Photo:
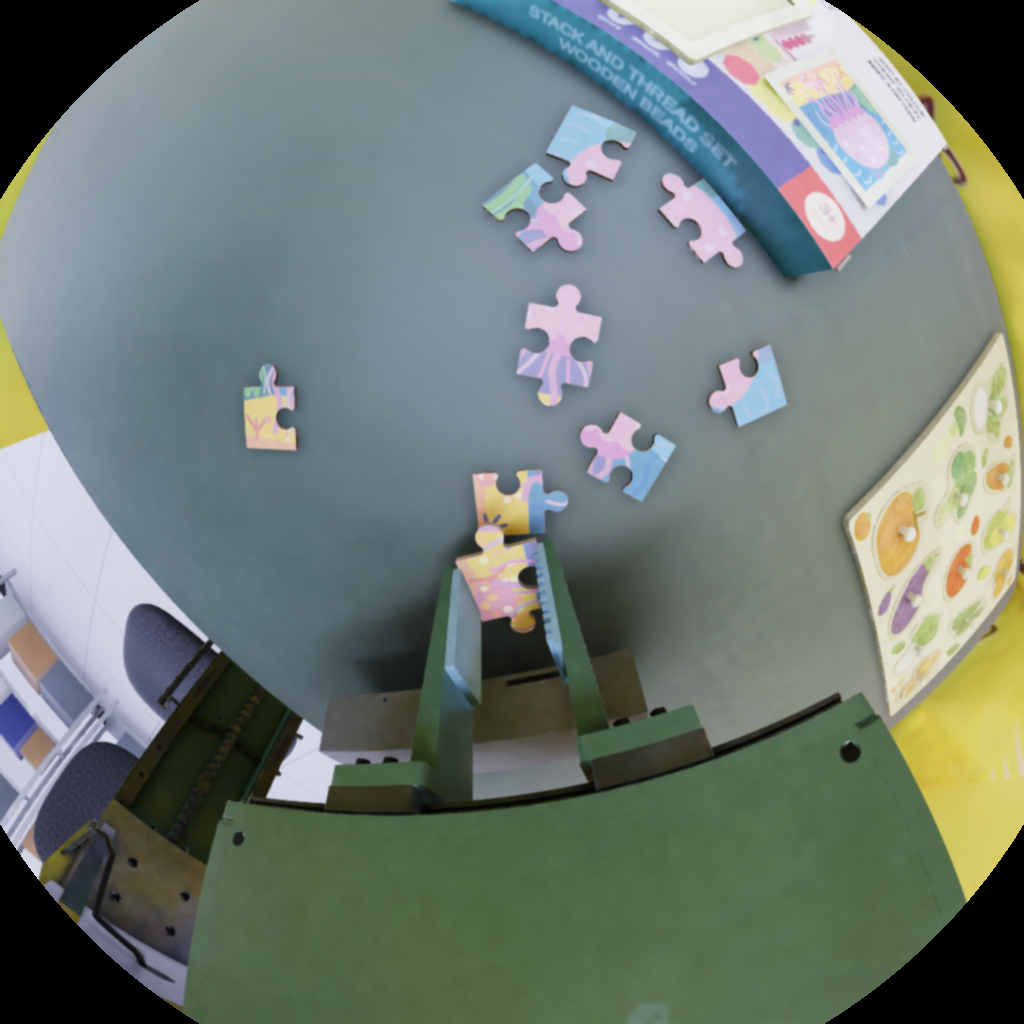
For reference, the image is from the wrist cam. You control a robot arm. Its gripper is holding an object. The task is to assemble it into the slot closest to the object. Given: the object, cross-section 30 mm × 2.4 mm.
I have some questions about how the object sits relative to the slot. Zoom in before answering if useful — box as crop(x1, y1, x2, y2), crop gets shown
crop(370, 500, 650, 780)
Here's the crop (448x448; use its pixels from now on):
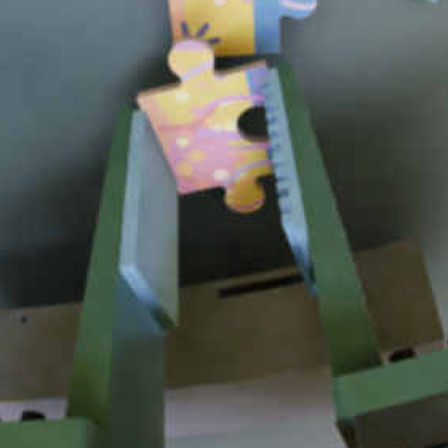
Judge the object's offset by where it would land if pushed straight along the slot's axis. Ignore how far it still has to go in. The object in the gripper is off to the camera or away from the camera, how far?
Away from the camera, 9.6 mm.
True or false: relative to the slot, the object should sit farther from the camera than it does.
False
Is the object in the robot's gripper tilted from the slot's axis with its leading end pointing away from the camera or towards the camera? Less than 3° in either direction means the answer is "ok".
Towards
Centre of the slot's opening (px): (271, 283)
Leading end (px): (250, 208)
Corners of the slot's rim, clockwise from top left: (217, 289), (325, 267), (327, 277), (217, 298)
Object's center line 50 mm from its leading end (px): (186, 43)
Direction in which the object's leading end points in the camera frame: [0.29, 0.86, 0.43]
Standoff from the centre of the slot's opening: 23.4 mm
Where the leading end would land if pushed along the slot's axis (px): (270, 252)
